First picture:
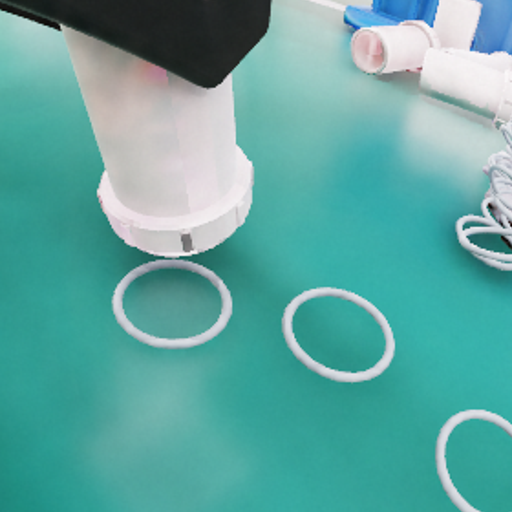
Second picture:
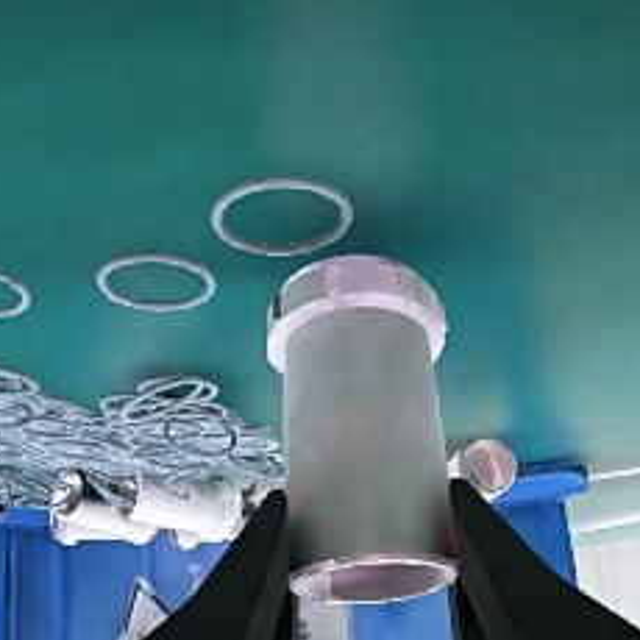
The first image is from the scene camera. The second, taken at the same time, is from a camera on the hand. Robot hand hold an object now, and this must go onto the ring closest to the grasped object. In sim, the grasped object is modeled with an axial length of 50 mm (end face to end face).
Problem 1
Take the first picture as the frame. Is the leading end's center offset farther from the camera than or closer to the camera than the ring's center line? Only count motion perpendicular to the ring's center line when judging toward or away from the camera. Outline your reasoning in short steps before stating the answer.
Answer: The first picture: leading end at (180, 209), ring at (172, 298)
The second picture: leading end at (352, 301), ring at (282, 222)
Let g be the gap along the axis, d the offset away from the first picture's camera, and s the offset to the right in the first picture
s ≈ 0.7 mm
In the first picture it looks 18.6 mm out along the axis: 0.69 g + 0.72 d = 18.6
In the second picture it looks 12.0 mm across the axis (right is positive): 0.79 d - 0.61 s = 12.0
Solving: g = 10.5 mm, d = 15.7 mm
=> Farther

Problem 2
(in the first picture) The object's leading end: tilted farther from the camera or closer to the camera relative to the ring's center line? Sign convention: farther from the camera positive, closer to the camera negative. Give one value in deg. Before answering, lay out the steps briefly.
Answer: If it were straight, the object would be seen about 54° from end-on
It's seen about 46° from end-on
Its tail end leans 54 - 46 = 8° closer to the camera, so its leading end points farther from the camera
=> 8
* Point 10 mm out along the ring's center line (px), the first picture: (174, 261)
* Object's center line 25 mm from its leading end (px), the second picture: (362, 427)
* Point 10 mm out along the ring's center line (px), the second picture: (283, 275)
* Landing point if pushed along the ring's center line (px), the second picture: (348, 249)
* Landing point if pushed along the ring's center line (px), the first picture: (178, 247)

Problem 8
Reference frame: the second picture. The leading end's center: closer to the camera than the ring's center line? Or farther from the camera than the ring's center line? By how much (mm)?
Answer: 10.8 mm farther

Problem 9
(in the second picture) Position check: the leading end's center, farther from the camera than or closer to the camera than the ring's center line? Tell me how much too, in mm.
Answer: 10.8 mm farther
